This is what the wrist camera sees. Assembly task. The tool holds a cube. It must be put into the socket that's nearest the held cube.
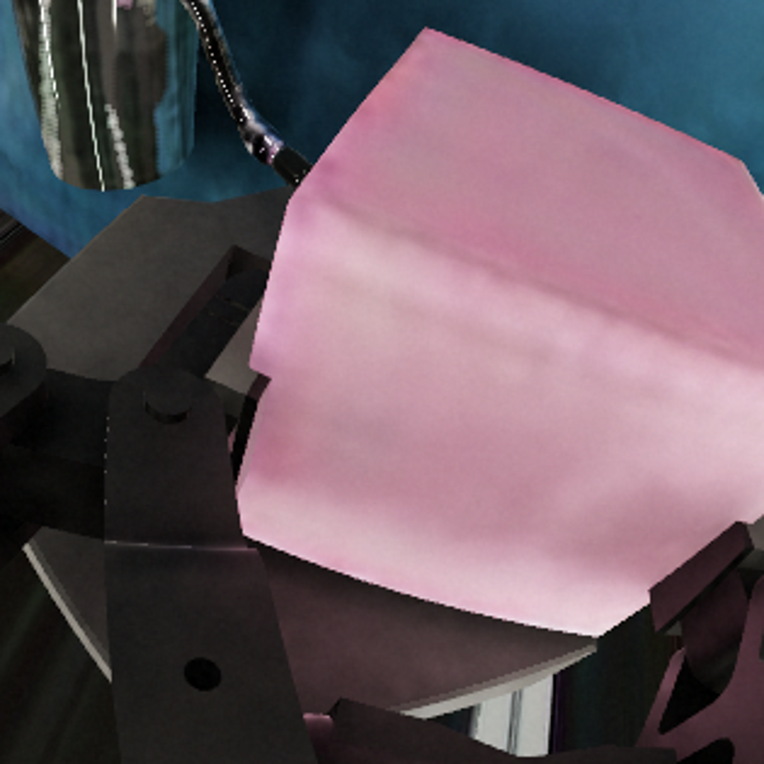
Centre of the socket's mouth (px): [317, 398]
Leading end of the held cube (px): [446, 449]
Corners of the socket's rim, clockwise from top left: [232, 244], [492, 350], [451, 601], [79, 446]
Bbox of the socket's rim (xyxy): [79, 244, 492, 601]
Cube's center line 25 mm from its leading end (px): [494, 374]
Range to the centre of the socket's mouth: 13.3 cm
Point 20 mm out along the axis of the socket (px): [340, 334]
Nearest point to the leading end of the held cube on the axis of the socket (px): [320, 390]
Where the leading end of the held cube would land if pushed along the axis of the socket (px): [441, 456]
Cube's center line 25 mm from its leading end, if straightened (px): [494, 373]
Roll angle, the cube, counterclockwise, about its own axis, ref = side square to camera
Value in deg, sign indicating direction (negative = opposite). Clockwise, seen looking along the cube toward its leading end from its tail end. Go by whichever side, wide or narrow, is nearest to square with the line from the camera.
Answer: 17
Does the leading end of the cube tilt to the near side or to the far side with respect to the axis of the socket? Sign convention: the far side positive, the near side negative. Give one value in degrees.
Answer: 0
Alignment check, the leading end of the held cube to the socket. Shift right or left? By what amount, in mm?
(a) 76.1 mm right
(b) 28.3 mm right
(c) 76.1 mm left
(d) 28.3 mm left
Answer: d
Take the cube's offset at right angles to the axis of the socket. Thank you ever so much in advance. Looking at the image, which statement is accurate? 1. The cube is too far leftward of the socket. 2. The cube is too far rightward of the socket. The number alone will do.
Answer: 2
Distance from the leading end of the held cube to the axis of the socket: 28.3 mm
